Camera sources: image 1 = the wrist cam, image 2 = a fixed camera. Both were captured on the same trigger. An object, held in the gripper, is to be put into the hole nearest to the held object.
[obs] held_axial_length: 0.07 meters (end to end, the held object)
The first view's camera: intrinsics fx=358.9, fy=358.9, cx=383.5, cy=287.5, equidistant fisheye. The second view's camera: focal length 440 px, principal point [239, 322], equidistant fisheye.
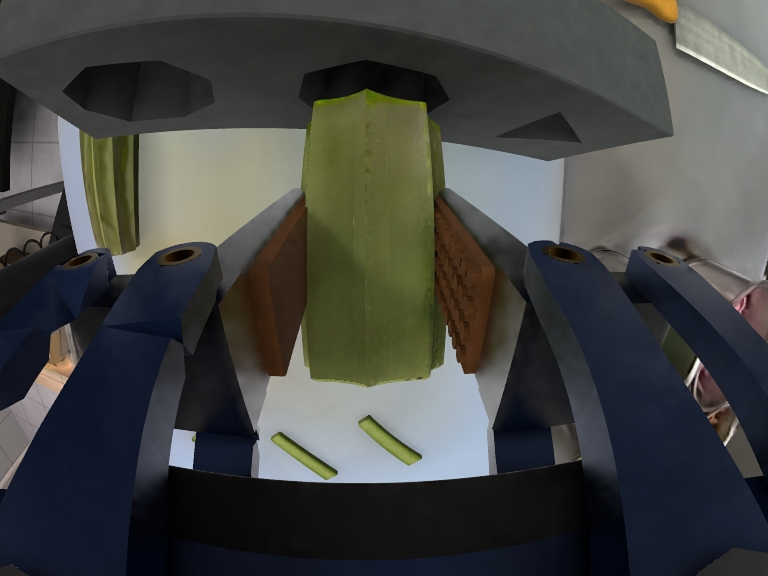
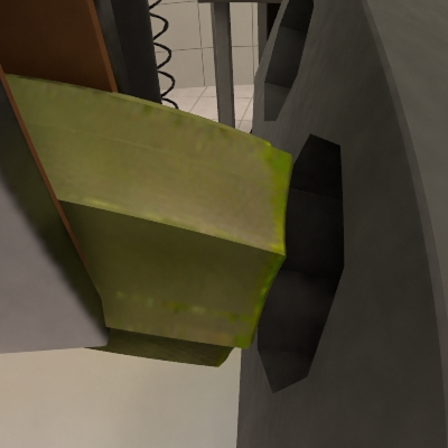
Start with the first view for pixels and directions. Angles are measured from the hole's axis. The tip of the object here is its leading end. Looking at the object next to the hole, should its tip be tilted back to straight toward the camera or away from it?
Its tip should be tilted back toward the camera.

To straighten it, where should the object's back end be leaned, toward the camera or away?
It should be leaned away from the camera.
